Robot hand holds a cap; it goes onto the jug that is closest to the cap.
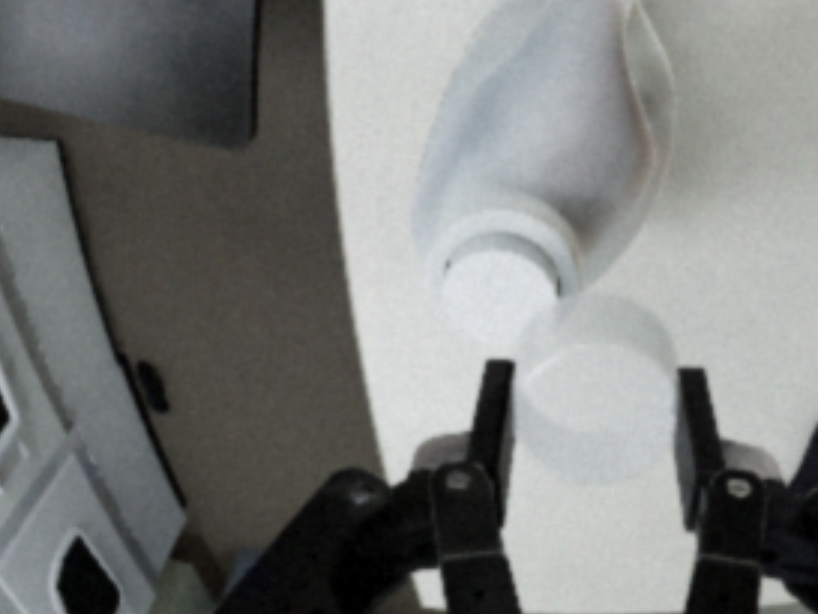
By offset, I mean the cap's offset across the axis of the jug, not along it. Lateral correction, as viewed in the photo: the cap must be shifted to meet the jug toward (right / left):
Left

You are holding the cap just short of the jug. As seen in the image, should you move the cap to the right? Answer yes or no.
No

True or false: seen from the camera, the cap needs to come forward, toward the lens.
False

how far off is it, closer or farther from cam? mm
closer, 16 mm

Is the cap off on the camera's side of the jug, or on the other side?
the camera's side

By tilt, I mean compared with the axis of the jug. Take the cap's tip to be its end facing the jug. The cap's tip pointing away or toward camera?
away

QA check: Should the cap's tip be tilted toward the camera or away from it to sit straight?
The tip should be tilted 9.6° toward the camera.
